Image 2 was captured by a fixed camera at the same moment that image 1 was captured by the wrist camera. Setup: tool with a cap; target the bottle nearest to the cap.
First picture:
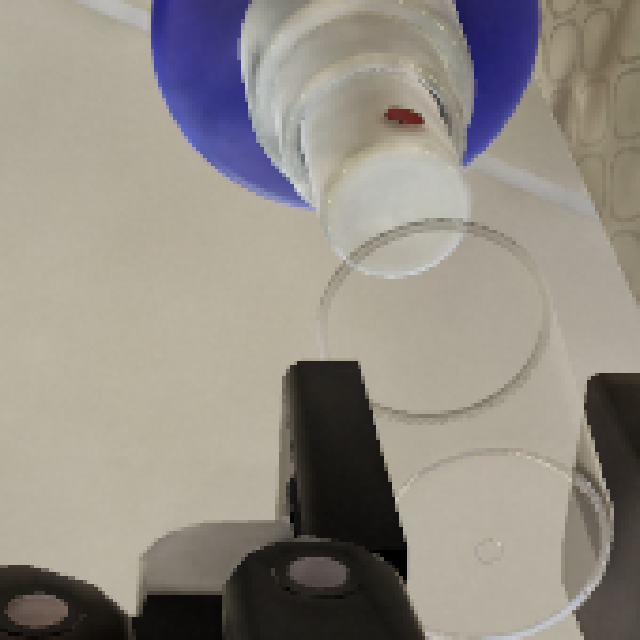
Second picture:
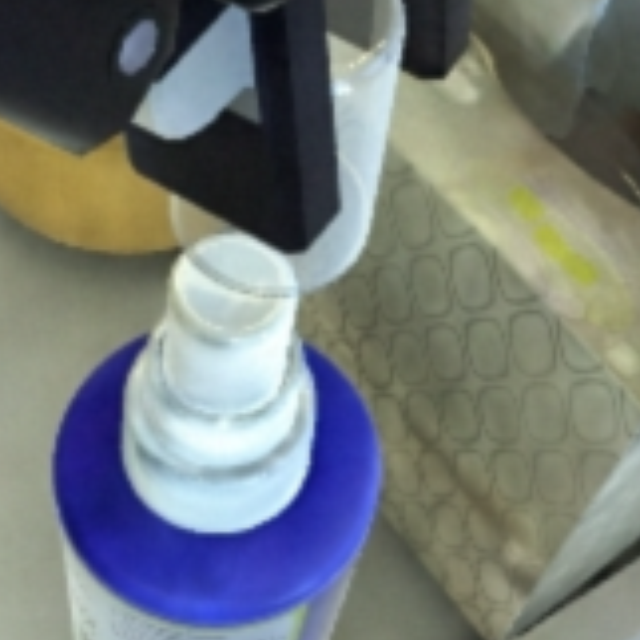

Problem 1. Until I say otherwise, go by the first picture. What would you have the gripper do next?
Shift the cap 3.8 mm closer to the camera. Then guide it straight on.
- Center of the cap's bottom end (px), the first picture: (433, 323)
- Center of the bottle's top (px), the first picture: (397, 213)
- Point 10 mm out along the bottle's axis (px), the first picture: (408, 255)
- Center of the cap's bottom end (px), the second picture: (270, 208)
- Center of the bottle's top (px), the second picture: (232, 285)
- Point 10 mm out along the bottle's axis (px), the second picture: (235, 241)
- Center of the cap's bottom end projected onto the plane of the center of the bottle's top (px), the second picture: (262, 289)
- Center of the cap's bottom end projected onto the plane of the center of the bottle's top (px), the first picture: (411, 242)
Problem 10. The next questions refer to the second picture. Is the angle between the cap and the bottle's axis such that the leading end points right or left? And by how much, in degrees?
1° left
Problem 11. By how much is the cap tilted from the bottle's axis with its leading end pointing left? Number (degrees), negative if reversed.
1
